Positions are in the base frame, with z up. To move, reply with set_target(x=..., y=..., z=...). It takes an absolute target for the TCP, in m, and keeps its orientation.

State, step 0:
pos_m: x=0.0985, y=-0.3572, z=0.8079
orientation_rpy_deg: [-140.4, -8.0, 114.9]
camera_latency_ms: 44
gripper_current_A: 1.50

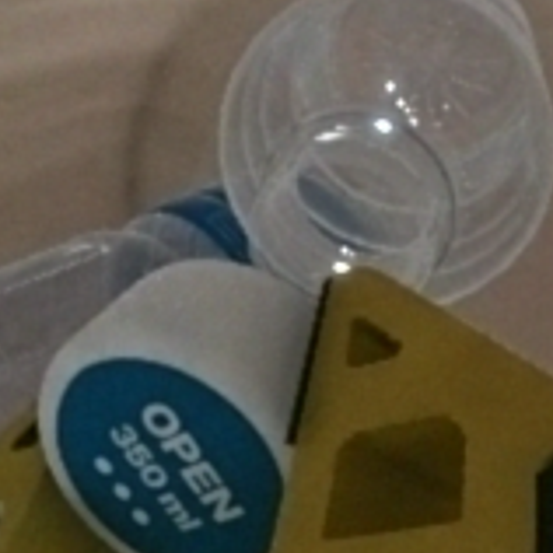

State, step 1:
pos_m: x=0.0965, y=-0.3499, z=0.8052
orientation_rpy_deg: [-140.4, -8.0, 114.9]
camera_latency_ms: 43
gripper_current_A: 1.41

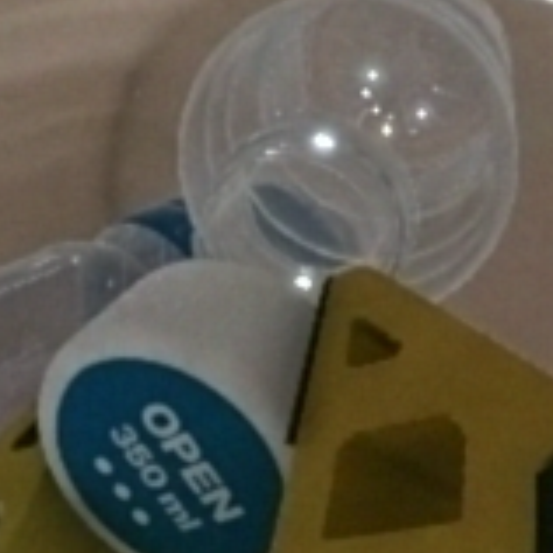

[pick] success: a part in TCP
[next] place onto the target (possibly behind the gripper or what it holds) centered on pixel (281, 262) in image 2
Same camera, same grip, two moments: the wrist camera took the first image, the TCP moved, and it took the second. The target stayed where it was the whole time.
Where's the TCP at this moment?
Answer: x=0.0965, y=-0.3499, z=0.8052
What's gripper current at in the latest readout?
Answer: 1.41 A
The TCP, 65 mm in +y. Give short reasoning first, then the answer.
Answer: Now at x=0.0965, y=-0.3499, z=0.8052
Move by x=0.0000, y=0.0650, z=0.0000
x: 0.0965 + 0.0000 = 0.0965
y: -0.3499 + 0.0650 = -0.2849
z: 0.8052 + 0.0000 = 0.8052
Answer: set_target(x=0.0965, y=-0.2849, z=0.8052)
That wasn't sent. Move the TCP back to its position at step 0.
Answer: set_target(x=0.0985, y=-0.3572, z=0.8079)
